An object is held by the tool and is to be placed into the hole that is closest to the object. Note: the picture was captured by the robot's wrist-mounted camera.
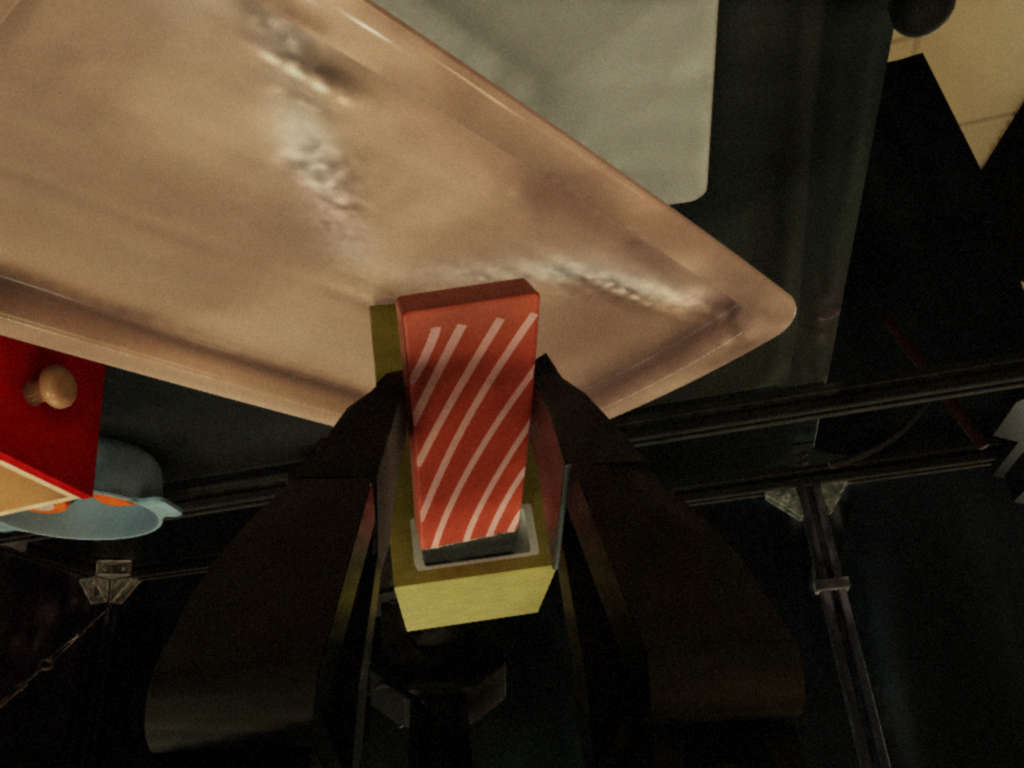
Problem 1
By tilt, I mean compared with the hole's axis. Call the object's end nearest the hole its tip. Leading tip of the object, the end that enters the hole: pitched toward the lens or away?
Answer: Toward the lens
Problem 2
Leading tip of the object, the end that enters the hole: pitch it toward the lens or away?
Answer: Away
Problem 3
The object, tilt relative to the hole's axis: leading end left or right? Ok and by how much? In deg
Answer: Right, 1°
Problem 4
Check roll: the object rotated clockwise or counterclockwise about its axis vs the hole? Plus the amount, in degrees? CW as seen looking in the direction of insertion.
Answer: Counterclockwise, 5°
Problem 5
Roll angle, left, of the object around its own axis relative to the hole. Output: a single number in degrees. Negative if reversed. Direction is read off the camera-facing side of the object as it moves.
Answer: -5
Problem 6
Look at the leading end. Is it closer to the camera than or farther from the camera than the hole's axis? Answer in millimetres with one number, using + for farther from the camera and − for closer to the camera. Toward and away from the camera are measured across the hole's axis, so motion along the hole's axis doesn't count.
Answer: 2
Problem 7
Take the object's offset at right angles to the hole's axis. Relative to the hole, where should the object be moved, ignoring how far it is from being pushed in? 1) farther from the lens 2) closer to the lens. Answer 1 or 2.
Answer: 2
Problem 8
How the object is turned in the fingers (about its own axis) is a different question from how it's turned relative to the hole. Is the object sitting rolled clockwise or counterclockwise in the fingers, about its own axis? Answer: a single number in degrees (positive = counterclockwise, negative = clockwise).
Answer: 12
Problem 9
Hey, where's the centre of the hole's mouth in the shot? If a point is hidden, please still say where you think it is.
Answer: (474, 536)
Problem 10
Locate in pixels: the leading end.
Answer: (466, 526)
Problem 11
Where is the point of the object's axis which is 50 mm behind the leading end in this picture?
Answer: (467, 397)
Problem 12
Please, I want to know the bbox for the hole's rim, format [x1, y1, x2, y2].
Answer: [418, 507, 530, 566]
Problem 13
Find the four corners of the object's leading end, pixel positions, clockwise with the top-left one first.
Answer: (414, 521), (509, 502), (518, 531), (421, 552)
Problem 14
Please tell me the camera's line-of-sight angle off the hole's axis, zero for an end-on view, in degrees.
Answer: 17°
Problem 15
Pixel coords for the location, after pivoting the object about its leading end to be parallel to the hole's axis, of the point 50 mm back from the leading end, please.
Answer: (469, 446)
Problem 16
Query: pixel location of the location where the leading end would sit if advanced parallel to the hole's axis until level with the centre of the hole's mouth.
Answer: (466, 530)
